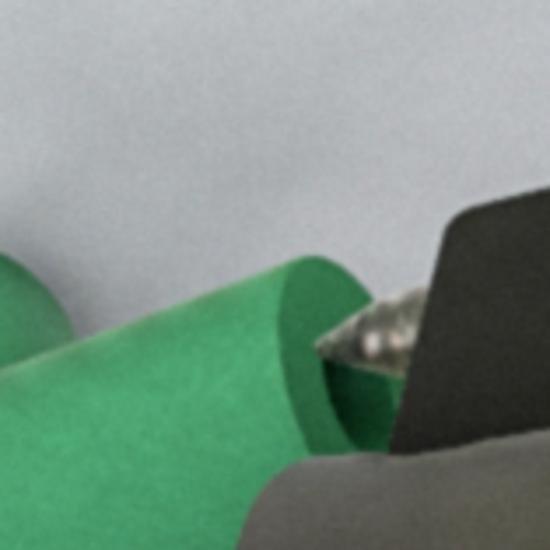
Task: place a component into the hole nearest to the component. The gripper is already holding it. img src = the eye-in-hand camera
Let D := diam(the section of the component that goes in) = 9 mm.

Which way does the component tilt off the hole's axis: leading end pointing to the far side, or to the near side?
far side

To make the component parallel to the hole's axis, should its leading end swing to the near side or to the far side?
near side

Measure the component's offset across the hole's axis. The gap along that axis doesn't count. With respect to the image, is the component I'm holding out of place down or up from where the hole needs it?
up

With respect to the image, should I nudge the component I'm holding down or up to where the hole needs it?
down

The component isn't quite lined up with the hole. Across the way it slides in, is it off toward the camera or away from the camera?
toward

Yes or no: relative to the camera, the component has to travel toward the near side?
No

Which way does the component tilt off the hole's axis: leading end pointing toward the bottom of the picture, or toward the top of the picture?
up

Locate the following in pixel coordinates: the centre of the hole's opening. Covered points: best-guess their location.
(361, 392)

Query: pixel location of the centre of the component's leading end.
(318, 349)

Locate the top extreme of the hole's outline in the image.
(337, 325)

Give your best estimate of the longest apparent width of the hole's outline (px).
142

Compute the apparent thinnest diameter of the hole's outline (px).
60

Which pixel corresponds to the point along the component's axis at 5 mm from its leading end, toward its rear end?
(364, 341)

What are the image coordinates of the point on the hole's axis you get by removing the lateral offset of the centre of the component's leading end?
(383, 384)

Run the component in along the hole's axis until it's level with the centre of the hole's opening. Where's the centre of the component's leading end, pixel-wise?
(293, 357)

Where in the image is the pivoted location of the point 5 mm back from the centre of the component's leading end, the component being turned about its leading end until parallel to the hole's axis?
(365, 332)
